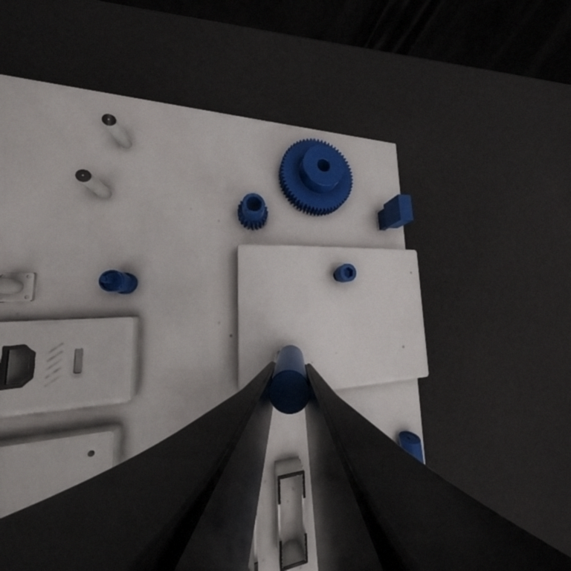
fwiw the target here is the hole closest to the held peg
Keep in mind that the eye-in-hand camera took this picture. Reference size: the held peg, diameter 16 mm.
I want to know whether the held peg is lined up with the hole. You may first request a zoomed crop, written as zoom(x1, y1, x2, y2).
zoom(240, 310, 350, 420)
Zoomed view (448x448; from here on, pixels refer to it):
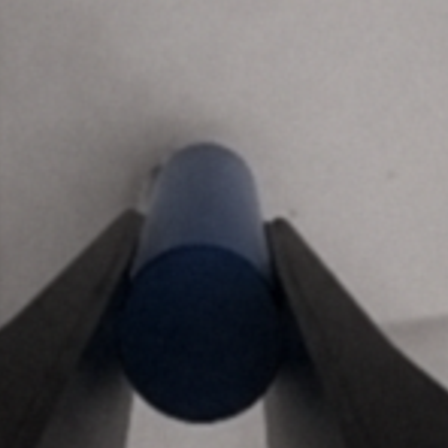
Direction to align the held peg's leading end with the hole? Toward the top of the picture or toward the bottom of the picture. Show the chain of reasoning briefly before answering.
Leading end at [205, 194], hole at [187, 203]
Gap along the axis ≈ 11.9 mm
Pushed straight in, it lands at [189, 176]
Its miss has a component of 27.3 px toward the top of the picture
Scale that way ≈ 6.07 px/mm
Offset = 27.3 / 6.07 = 4.5 mm
Answer: down
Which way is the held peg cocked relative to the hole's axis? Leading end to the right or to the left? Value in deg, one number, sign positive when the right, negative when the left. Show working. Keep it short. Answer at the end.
Leading end at [205, 194]
30 mm back along its center line: [203, 261]
If it were straight, that would be at [266, 262]
The difference has a component of 61.6 px to the left
At about 8.18 px/mm, that's 61.6 / 8.18 = 7.5 mm
Its tail end leans asin(7.5 / 30) = 14° that way, so its leading end points to the right
Answer: 14
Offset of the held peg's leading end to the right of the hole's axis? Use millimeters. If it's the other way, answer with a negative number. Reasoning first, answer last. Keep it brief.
Leading end at [205, 194], hole at [187, 203]
Gap along the axis ≈ 11.9 mm
Pushed straight in, it lands at [189, 176]
Its miss has a component of 1.8 px to the right
Scale that way ≈ 5.74 px/mm
Offset = 1.8 / 5.74 = 0.3 mm
Answer: 0.3
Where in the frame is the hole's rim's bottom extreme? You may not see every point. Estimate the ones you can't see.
[187, 255]
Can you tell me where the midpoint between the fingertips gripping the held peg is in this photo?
[198, 237]
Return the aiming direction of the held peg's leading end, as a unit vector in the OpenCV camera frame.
[0.04, 0.11, 0.99]
